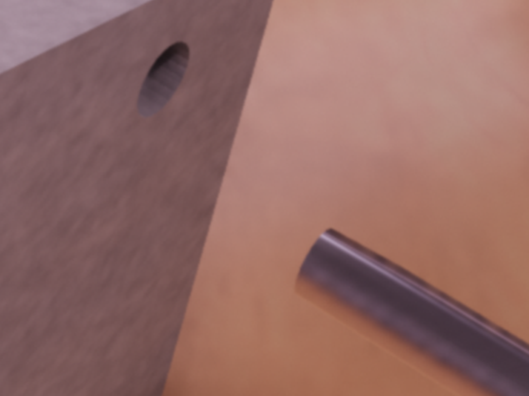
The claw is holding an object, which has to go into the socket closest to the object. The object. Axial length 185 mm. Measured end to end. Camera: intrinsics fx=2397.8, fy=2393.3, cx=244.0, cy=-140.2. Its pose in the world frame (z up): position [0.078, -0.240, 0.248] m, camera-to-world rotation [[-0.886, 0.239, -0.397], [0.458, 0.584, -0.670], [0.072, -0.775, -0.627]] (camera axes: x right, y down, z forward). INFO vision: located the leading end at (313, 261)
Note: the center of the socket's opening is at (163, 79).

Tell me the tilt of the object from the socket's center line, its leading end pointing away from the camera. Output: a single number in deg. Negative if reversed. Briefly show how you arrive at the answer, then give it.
Leading end at (313, 261)
20 mm back along its center line: (483, 358)
If it were straight, that would be at (477, 360)
The difference has a component of 4.7 px farther from the camera
At about 2.6 px/mm, that's 4.7 / 2.6 = 1.8 mm
Its rear end leans asin(1.8 / 20) = 5° that way, so its leading end points closer to the camera
=> -5
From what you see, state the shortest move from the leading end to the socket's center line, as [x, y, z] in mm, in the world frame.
[-8.2, -4.0, 2.1]
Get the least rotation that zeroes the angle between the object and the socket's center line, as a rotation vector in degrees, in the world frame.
[3, 1, -4]
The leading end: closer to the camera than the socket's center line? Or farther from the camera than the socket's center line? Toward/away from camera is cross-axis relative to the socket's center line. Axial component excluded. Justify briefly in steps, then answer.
Leading end at (313, 261), socket at (163, 79)
Gap along the axis ≈ 27.0 mm
Pushed straight in, it lands at (110, 138)
Its miss has a component of 16.0 px closer to the camera
Scale that way ≈ 3.84 px/mm
Offset = 16.0 / 3.84 = 4.2 mm
=> Closer
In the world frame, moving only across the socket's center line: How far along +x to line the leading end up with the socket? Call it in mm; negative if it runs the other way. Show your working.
Move down in the image ≈ -8.4 mm, along [0.70, 0.34, -0.63]
Move farther from the camera ≈ 4.2 mm, along [-0.57, -0.28, -0.78]
x: -8.4 × 0.7 + 4.2 × -0.57 = -8.3 mm
=> -8.3
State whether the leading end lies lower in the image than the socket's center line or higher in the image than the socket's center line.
Lower
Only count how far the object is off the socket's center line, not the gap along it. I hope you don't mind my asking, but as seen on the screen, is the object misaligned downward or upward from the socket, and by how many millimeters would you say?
Downward, 8.4 mm
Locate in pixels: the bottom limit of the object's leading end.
(295, 295)
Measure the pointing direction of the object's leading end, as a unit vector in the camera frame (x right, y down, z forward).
[-0.84, -0.43, 0.34]
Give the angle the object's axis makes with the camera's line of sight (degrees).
76 degrees
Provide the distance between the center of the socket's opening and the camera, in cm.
26.4 cm
